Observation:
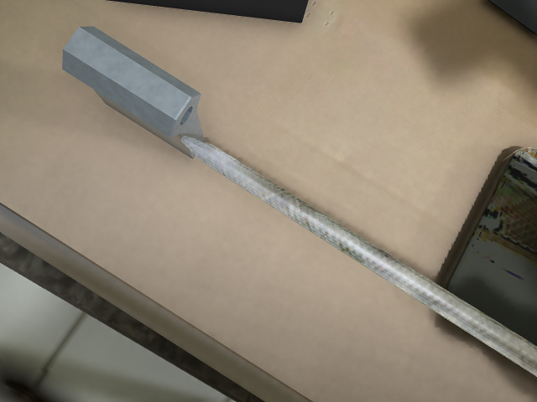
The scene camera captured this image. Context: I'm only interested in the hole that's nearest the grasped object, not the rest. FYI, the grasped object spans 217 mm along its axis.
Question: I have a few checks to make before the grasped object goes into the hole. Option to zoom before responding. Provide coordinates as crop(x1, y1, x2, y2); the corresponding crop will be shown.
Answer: crop(130, 70, 270, 210)
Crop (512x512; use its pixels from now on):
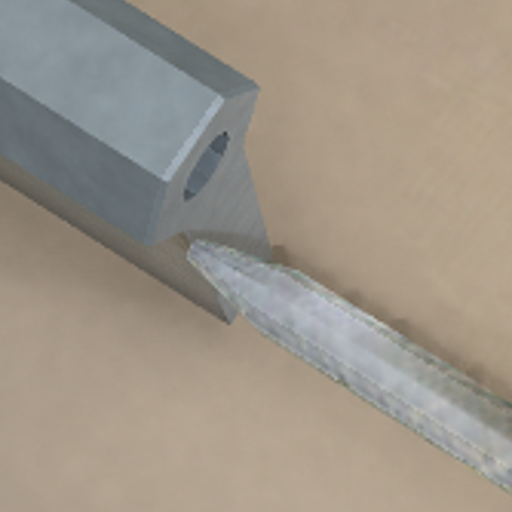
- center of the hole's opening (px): (206, 166)
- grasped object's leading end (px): (195, 250)
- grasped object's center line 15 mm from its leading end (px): (344, 343)
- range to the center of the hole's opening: 17.0 cm
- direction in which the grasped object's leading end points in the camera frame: [-0.78, -0.50, 0.38]
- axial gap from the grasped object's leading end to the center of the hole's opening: 3.0 mm
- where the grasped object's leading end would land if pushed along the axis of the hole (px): (163, 229)
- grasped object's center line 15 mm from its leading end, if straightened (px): (360, 354)

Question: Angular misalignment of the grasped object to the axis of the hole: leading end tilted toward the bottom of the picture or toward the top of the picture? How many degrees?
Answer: 1° down

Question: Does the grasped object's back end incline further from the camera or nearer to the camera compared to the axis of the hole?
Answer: nearer

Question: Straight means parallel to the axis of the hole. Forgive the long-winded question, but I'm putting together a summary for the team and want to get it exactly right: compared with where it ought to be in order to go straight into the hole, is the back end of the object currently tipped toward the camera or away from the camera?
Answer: Toward

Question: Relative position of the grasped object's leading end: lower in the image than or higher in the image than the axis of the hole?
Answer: lower

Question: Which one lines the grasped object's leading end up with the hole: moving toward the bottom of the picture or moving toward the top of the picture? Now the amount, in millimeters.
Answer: 5.8 mm up
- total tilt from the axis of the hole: 19°
